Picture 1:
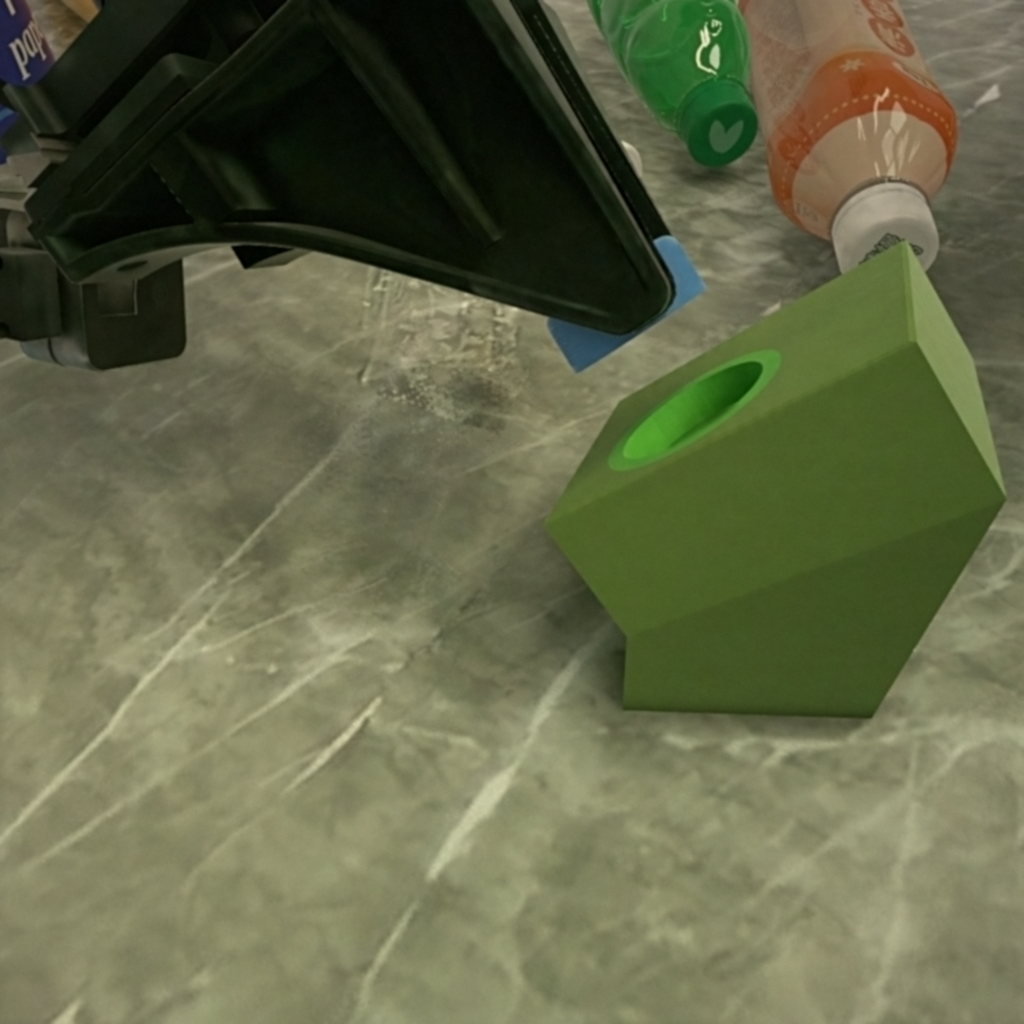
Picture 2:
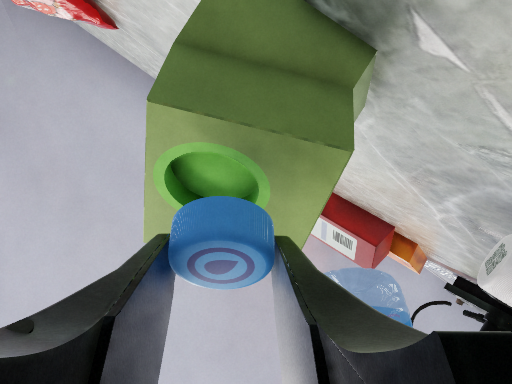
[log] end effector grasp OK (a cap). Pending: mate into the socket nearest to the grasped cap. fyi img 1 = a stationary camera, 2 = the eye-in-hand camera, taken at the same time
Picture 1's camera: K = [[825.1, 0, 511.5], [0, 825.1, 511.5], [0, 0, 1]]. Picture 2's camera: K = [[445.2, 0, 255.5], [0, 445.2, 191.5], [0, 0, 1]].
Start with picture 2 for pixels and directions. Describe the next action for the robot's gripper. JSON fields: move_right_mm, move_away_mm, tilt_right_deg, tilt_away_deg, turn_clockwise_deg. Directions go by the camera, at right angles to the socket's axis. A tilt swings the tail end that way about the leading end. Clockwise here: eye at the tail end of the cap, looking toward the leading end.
{"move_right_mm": -7.2, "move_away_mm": 2.7, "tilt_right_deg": -7, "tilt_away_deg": 1, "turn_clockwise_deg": 0}
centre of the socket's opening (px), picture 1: (690, 409)
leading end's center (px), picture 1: (639, 332)
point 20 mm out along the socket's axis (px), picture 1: (639, 332)
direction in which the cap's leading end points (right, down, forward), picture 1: [0.55, 0.83, 0.12]
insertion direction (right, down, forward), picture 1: [0.59, 0.77, 0.24]
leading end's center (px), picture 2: (223, 229)
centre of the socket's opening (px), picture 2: (211, 186)
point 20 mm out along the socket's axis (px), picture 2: (199, 231)
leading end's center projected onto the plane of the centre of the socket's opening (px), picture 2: (232, 186)
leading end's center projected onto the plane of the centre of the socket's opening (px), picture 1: (686, 401)
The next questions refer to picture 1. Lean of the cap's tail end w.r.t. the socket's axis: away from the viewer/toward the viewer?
away
